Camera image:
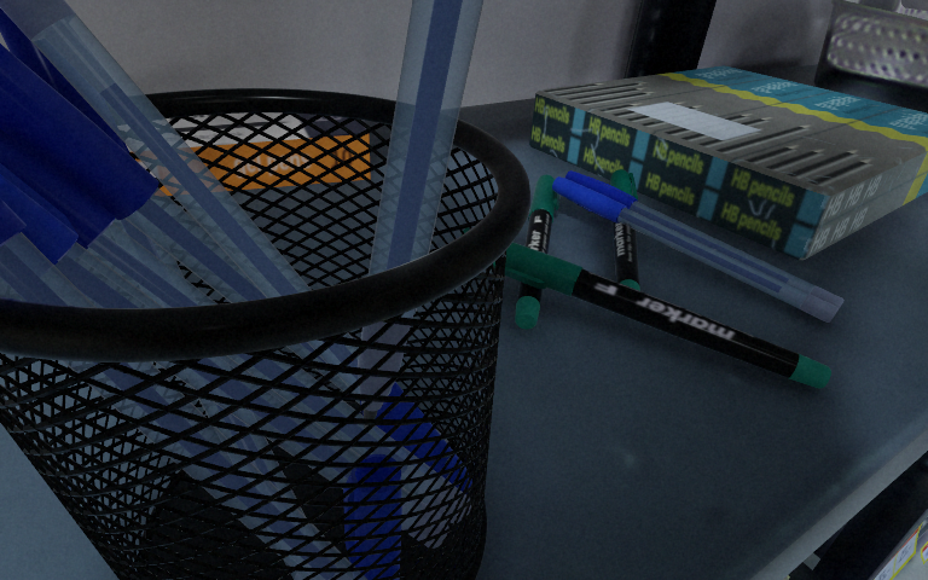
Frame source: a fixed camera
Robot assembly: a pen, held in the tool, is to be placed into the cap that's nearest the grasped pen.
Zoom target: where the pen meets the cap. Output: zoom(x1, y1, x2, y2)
zoom(220, 290, 510, 580)
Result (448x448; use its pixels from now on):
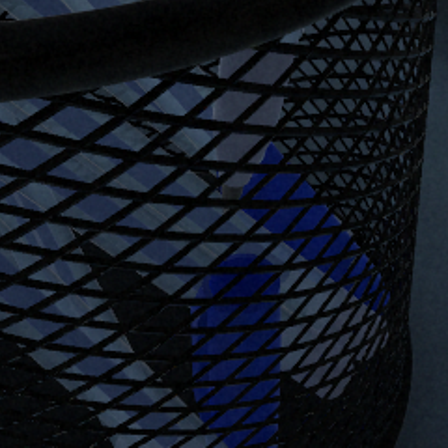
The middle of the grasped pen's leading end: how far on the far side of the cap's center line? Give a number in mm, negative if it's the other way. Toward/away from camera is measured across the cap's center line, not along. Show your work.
Leading end at [226, 218], cap at [241, 281]
Gap along the axis ≈ 15.9 mm
Pushed straight in, it lands at [231, 317]
Its miss has a component of 34.4 px toward the camera
Scale that way ≈ 6.88 px/mm
Offset = 34.4 / 6.88 = 5.0 mm
=> -5.0
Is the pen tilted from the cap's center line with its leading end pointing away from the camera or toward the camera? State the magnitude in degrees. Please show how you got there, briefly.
If it were straight, the pen would be seen about 44° from end-on
It's seen about 45° from end-on
Its back end leans 45 - 44 = 1° away from the camera, so its leading end points toward the camera
=> toward, 1°
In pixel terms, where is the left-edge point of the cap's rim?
[209, 284]
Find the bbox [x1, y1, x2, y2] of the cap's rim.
[209, 257, 272, 307]
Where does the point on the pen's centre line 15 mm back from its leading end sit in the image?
[247, 108]
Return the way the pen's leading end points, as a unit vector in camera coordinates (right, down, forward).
[-0.22, 0.84, 0.49]
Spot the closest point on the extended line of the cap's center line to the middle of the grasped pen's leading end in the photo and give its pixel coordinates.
[237, 184]
